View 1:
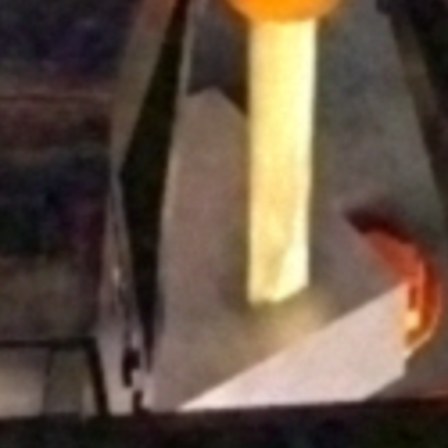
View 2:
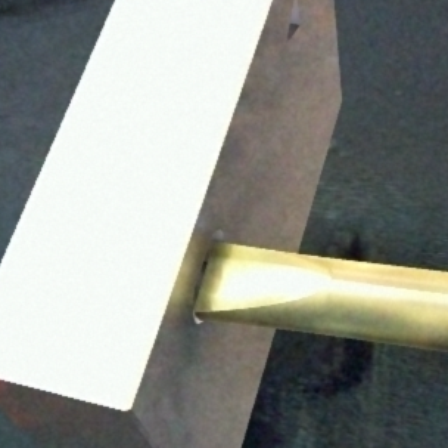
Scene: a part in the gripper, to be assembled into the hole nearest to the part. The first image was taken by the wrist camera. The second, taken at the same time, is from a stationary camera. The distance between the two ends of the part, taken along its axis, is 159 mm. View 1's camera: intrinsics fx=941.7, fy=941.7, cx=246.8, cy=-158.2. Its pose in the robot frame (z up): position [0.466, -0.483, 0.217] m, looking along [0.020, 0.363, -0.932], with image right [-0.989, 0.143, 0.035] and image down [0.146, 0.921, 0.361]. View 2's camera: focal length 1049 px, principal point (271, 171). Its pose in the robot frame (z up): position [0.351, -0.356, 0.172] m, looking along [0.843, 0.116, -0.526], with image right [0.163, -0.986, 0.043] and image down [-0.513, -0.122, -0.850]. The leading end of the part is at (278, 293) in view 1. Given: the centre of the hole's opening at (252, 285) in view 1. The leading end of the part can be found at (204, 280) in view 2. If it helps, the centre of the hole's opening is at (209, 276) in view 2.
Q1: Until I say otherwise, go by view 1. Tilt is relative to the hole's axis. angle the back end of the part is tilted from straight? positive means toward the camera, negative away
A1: +6.5°
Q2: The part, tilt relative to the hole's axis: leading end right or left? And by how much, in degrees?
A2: Left, 0.8 deg
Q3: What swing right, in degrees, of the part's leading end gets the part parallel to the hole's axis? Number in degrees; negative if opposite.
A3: 0.8
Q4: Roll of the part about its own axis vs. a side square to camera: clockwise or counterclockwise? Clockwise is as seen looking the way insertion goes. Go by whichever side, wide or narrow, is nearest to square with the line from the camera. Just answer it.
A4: Counterclockwise
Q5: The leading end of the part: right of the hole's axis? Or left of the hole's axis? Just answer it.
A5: Right
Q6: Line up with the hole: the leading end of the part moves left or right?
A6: Left
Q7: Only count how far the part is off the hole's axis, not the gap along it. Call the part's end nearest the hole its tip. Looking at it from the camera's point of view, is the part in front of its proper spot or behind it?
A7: front
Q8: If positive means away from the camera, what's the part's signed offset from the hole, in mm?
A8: -3 mm
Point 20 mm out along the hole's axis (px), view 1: (250, 209)
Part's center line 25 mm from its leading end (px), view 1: (279, 206)
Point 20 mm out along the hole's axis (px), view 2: (330, 303)
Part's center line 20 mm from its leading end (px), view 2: (330, 296)
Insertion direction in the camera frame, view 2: [-0.96, -0.19, 0.22]
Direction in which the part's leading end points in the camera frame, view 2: [-0.95, -0.09, 0.29]
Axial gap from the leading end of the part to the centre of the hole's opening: 1 mm
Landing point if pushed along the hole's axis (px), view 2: (198, 278)
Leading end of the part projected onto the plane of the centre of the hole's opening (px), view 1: (278, 297)
